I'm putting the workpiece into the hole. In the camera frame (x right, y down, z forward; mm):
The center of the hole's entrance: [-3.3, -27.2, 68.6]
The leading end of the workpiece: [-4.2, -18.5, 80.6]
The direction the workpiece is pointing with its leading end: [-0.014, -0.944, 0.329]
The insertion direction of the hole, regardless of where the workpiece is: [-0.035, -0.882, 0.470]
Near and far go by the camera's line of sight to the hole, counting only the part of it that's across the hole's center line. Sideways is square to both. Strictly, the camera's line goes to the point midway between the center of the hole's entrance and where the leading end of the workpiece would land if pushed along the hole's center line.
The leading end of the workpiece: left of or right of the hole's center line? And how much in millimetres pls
0 mm
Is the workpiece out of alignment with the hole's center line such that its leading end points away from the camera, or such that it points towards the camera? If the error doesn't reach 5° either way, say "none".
Towards
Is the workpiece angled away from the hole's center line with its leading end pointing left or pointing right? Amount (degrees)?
Right, 1°
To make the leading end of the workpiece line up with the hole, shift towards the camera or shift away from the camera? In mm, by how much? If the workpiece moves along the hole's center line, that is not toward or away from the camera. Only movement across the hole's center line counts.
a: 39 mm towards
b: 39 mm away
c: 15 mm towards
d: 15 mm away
c
